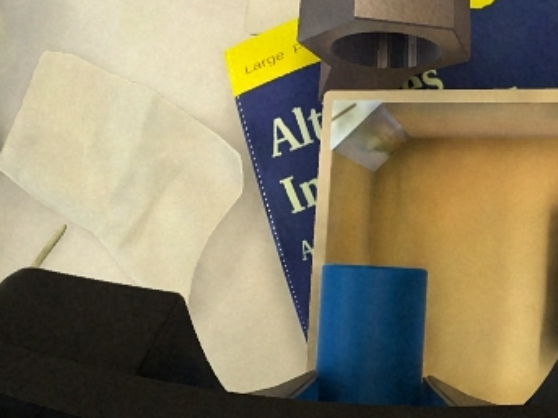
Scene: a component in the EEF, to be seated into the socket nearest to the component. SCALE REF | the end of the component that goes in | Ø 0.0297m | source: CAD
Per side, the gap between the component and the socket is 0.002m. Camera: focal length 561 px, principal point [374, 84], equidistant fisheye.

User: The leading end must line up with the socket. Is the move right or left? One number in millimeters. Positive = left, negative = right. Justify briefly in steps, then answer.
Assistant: Leading end at [374, 266], socket at [386, 51]
Gap along the axis ≈ 63.0 mm
Pushed straight in, it lands at [384, 49]
Its miss has a component of 1.8 px left
Scale that way ≈ 3.35 px/mm
Offset = 1.8 / 3.35 = 0.5 mm
Answer: -0.5

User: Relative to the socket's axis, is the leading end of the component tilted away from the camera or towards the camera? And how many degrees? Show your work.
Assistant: If it were straight, the component would be seen about 93° from end-on
It's seen about 89° from end-on
Its rear end leans 93 - 89 = 4° towards the camera, so its leading end points away from the camera
Answer: 4 degrees away

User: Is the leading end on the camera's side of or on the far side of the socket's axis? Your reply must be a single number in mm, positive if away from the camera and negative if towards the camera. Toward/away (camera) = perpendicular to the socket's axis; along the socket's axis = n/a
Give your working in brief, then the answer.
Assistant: Leading end at [374, 266], socket at [386, 51]
Gap along the axis ≈ 63.0 mm
Pushed straight in, it lands at [384, 49]
Its miss has a component of 2.5 px towards the camera
Scale that way ≈ 1.08 px/mm
Offset = 2.5 / 1.08 = 2.3 mm
Answer: -2.3
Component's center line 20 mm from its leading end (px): [371, 337]
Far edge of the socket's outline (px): [385, 68]
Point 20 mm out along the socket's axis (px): [383, 116]
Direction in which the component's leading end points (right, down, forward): [0.05, -0.94, 0.33]
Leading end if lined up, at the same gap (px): [376, 266]
